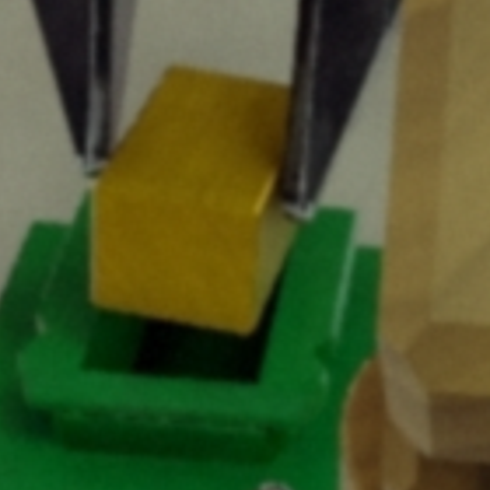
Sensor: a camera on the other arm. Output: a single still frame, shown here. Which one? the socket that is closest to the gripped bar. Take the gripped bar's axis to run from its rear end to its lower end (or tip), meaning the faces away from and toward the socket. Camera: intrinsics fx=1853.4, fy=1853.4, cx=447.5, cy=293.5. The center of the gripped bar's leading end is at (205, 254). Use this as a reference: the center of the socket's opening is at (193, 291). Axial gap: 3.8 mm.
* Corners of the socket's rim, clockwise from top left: (135, 207), (298, 220), (259, 385), (76, 371)
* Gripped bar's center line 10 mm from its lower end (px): (209, 169)
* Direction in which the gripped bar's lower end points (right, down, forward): [-0.12, 0.82, 0.55]
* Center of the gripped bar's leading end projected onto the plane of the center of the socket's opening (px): (206, 284)
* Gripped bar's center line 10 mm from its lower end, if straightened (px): (201, 171)
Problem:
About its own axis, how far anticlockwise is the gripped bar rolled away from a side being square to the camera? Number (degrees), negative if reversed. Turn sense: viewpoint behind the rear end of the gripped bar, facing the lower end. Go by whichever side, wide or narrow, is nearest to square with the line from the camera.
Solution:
-13
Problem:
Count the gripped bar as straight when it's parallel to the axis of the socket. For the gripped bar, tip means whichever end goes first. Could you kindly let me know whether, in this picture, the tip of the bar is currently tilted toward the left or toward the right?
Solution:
The tip is tilted toward the left.
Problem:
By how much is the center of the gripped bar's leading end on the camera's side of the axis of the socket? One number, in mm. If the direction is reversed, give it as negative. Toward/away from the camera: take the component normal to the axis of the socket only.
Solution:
-1.2
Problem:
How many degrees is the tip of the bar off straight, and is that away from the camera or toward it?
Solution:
3°, toward the camera
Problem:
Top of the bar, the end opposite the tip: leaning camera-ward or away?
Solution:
Away
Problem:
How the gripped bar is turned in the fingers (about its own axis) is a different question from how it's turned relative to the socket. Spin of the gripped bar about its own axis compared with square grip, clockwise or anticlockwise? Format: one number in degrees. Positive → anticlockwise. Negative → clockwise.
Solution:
-8
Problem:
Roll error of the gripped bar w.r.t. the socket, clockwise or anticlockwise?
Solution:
Clockwise
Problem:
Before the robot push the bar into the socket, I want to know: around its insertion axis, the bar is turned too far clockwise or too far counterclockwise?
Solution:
Too far clockwise
